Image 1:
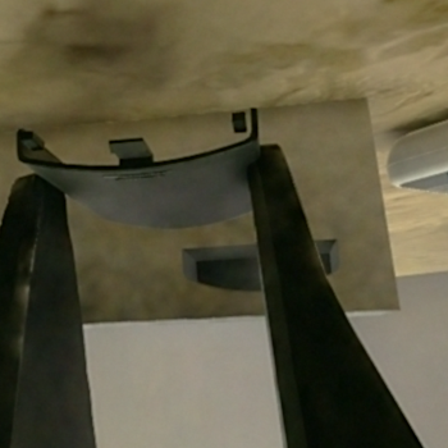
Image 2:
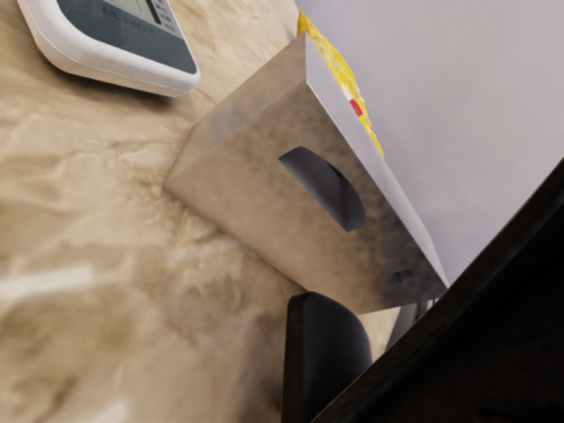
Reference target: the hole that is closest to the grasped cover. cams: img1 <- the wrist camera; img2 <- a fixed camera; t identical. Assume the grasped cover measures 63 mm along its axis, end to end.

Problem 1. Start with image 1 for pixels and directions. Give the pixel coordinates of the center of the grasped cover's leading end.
(181, 212)

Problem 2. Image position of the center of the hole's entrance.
(260, 267)

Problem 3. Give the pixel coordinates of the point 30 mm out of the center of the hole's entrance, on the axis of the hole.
(255, 253)

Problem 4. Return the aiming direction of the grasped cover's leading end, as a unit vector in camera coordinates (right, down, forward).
[0.16, 0.32, 0.93]

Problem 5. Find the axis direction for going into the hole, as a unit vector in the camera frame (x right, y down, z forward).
[0.18, 0.32, 0.93]

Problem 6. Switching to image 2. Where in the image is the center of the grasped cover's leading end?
(337, 309)

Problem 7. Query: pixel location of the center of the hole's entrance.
(333, 192)

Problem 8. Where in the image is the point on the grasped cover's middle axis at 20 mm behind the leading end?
(342, 386)

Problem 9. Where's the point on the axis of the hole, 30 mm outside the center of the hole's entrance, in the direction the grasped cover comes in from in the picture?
(342, 275)

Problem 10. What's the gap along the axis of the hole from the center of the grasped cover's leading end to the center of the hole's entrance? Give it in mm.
31 mm

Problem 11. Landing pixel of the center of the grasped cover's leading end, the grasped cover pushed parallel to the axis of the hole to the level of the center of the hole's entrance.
(330, 229)

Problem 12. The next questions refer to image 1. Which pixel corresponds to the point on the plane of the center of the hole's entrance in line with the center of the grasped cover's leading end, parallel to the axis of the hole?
(198, 232)

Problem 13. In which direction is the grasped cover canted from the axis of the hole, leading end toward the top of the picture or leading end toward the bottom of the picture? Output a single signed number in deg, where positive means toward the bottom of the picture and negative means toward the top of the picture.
0

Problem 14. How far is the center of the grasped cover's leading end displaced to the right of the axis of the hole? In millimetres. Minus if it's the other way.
-17

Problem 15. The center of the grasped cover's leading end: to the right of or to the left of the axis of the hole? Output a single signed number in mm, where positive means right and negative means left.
-17

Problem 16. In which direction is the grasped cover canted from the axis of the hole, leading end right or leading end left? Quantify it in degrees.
left, 1°

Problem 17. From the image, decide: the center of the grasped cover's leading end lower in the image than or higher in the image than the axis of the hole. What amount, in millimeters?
higher, 10 mm

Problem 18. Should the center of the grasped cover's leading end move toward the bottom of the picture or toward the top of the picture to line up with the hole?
down
